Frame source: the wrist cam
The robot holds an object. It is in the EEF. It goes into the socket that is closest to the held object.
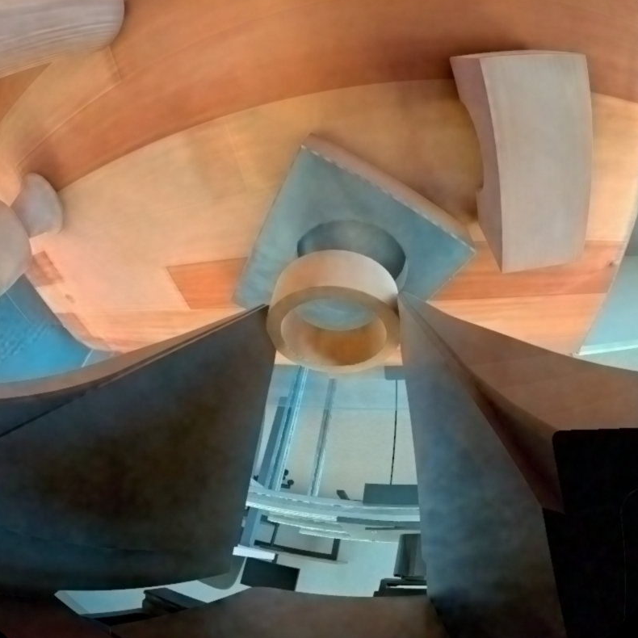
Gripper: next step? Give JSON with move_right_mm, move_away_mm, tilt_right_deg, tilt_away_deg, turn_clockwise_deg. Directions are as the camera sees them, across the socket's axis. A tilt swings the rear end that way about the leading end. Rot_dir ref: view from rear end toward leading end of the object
{"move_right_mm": 2.6, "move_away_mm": -2.3, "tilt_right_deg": -4, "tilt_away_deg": -1, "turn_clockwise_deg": 0}
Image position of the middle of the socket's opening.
[348, 270]
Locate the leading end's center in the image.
[336, 300]
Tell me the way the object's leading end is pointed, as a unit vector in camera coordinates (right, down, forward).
[0.13, -0.70, 0.70]
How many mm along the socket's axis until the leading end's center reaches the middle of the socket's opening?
13.2 mm
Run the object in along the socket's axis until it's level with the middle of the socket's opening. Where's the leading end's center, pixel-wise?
[340, 274]
